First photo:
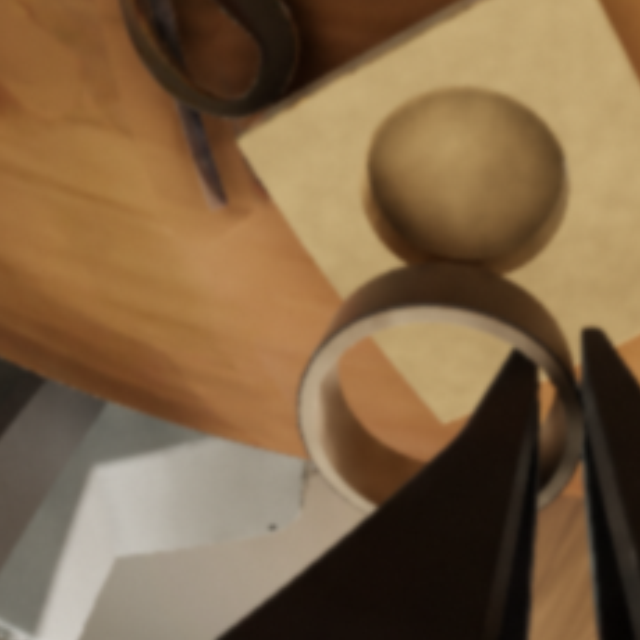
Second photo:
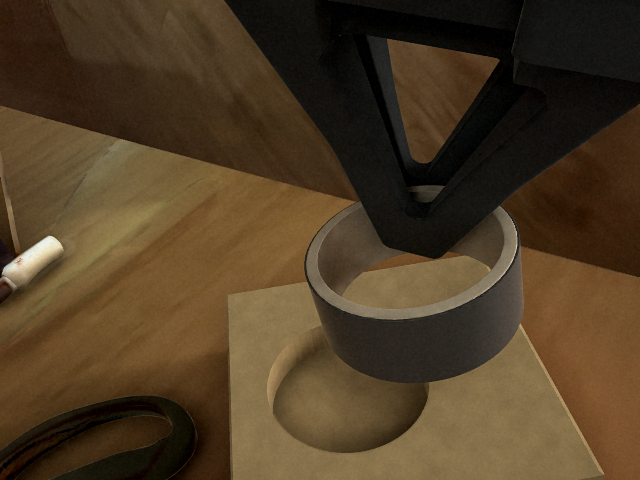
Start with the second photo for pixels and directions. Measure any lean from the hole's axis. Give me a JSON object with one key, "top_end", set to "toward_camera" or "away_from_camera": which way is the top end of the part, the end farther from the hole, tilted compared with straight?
{"top_end": "away_from_camera"}

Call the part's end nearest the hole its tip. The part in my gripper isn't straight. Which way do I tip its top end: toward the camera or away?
Toward the camera.

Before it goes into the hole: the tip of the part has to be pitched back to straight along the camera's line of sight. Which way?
Away from the lens

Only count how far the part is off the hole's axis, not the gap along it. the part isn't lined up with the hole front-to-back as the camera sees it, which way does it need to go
back, away from the camera

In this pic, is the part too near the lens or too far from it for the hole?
Too near

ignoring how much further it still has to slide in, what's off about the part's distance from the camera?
it's too close

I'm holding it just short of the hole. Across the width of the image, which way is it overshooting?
To the right.

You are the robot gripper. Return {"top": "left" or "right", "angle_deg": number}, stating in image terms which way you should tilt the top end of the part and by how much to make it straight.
{"top": "right", "angle_deg": 8}

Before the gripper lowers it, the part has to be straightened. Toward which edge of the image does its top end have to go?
Right

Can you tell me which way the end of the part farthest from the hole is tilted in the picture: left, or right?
Left
